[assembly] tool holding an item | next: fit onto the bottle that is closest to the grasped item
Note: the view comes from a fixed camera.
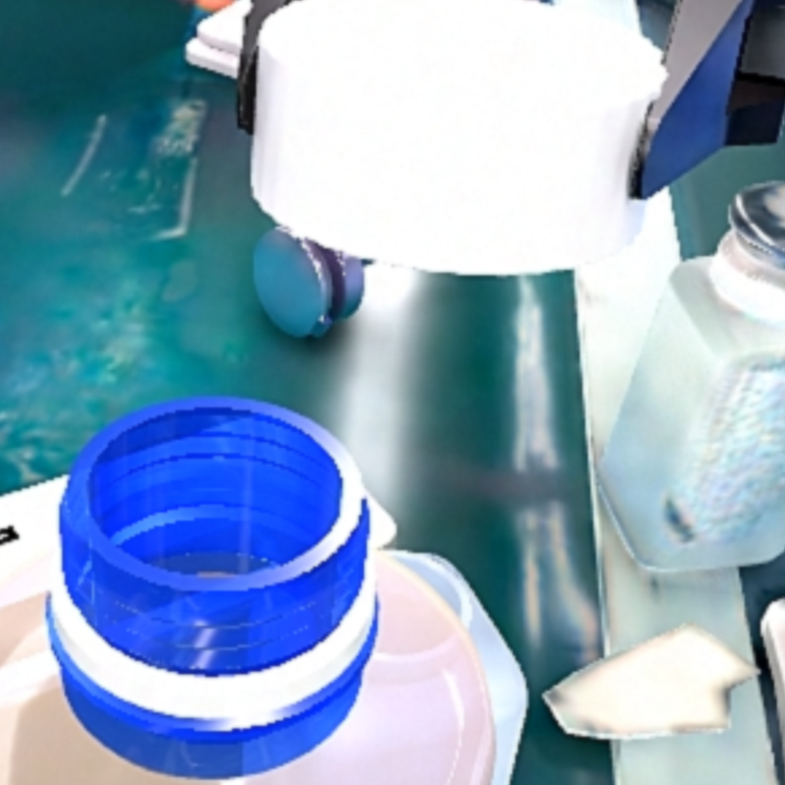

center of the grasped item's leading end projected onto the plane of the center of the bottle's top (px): (413, 439)
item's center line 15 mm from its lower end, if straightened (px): (467, 46)
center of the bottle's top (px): (216, 486)
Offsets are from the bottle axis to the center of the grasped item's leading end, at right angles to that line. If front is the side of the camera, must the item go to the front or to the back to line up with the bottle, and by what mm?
To the front, 10.2 mm.
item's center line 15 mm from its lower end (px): (465, 37)
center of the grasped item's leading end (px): (446, 197)
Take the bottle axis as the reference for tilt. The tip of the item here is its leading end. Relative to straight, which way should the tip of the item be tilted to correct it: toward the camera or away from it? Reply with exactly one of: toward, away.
away
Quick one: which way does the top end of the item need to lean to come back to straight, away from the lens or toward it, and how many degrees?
Toward the lens, 9.4°
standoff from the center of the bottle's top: 29.3 mm
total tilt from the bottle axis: 9.4°
